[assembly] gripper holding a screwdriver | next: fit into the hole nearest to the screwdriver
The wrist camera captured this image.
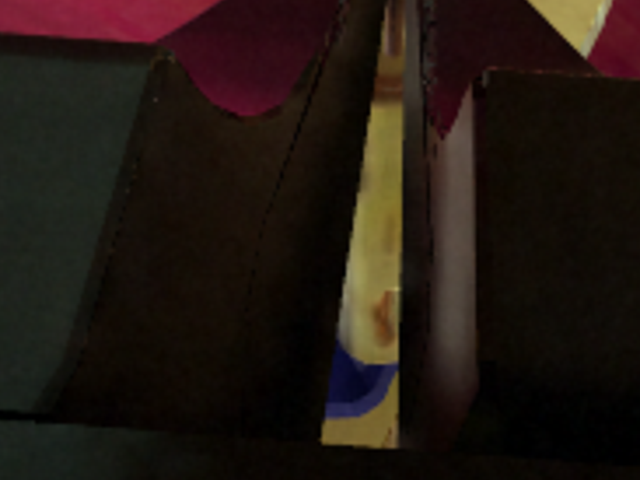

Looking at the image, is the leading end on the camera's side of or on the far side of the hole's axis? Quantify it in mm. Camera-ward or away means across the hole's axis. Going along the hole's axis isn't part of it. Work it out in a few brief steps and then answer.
Leading end at (379,320), hole at (327,329)
Gap along the axis ≈ 1.7 mm
Pushed straight in, it lands at (378,324)
Its miss has a component of 17.5 px away from the camera
Scale that way ≈ 5.97 px/mm
Offset = 17.5 / 5.97 = 2.9 mm
Answer: 2.9 mm to the far side

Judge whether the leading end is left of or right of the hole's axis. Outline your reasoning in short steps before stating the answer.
Leading end at (379,320), hole at (327,329)
Gap along the axis ≈ 1.7 mm
Pushed straight in, it lands at (378,324)
Its miss has a component of 49.0 px right
Scale that way ≈ 5.57 px/mm
Offset = 49.0 / 5.57 = 8.8 mm
Answer: right

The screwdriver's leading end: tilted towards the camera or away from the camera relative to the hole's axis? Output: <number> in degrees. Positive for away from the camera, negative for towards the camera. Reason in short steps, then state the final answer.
If it were straight, the screwdriver would be seen about 22° from end-on
It's seen about 32° from end-on
Its tail end leans 32 - 22 = 10° away from the camera, so its leading end points towards the camera
Answer: -10

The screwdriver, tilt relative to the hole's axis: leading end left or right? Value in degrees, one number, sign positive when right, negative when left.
+7

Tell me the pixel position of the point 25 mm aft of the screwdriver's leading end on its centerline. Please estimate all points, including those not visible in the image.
(384,230)

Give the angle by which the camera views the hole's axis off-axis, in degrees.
22

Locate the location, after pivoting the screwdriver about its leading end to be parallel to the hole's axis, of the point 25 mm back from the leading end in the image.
(396,256)
